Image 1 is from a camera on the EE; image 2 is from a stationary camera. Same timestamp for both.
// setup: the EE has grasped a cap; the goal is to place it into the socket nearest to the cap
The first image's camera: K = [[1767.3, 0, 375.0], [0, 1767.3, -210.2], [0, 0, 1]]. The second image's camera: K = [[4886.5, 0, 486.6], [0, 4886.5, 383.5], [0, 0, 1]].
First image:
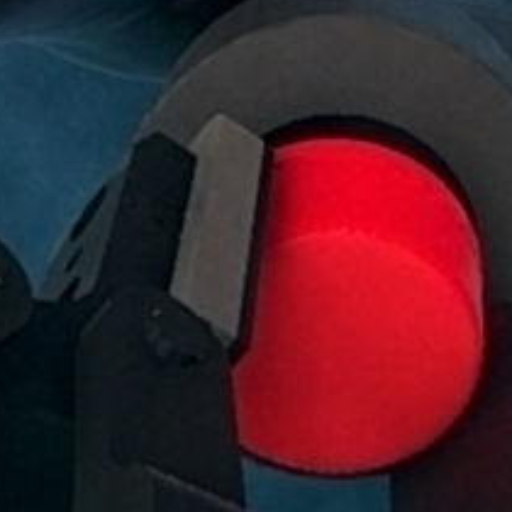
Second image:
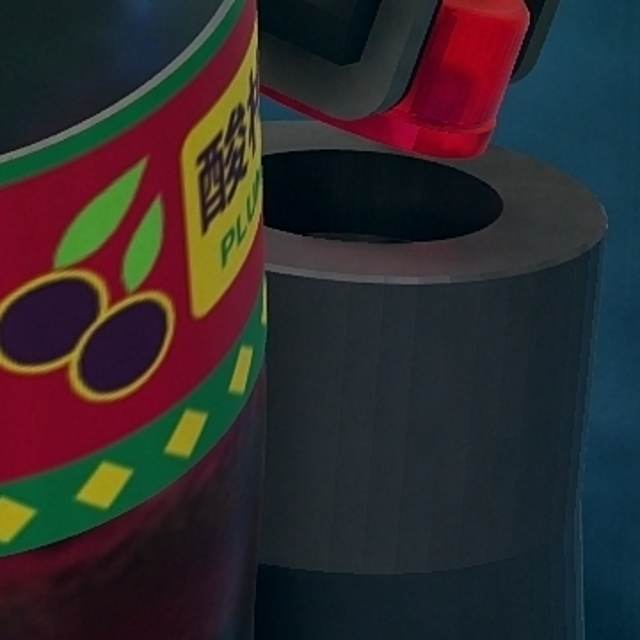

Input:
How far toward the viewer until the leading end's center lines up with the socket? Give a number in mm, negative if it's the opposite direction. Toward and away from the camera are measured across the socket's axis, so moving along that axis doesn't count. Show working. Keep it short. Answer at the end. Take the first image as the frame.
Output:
The first image: leading end at (337, 263), socket at (341, 249)
The second image: leading end at (350, 99), socket at (357, 194)
Let g be the gap along the axis, d the offset away from the first image's camera, and s the offset to the right in the first image
s ≈ -0.4 mm
In the first image it looks 1.5 mm out along the axis: 0.29 g + 0.96 d = 1.5
In the second image it looks 10.1 mm out along the axis: 0.95 g + 0.06 d + 0.3 s = 10.1
Solving: g = 10.9 mm, d = -1.7 mm
Answer: -1.7
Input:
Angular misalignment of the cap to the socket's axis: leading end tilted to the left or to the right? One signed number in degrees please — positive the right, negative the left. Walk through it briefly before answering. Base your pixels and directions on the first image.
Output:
Leading end at (337, 263)
10 mm back along its center line: (333, 318)
If it were straight, that would be at (335, 293)
The difference has a component of 0.7 px to the left
At about 9.64 px/mm, that's 0.7 / 9.64 = 0.1 mm
Its tail end leans asin(0.1 / 10) = 1° that way, so its leading end points to the right
Answer: 1
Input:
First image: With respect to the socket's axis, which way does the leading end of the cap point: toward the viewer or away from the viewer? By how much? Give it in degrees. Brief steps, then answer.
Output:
If it were straight, the cap would be seen about 17° from end-on
It's seen about 33° from end-on
Its tail end leans 33 - 17 = 16° away from the viewer, so its leading end points toward the viewer
Answer: 16 degrees toward
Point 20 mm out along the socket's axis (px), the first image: (339, 306)
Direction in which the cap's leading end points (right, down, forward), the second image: [-0.35, 0.89, 0.28]
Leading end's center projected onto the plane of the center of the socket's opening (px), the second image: (342, 195)
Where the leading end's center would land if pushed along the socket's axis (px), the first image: (338, 235)
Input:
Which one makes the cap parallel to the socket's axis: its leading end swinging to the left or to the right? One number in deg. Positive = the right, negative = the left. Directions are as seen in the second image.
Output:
16
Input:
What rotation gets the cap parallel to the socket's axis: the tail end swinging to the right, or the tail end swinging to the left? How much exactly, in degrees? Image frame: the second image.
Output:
16 degrees left
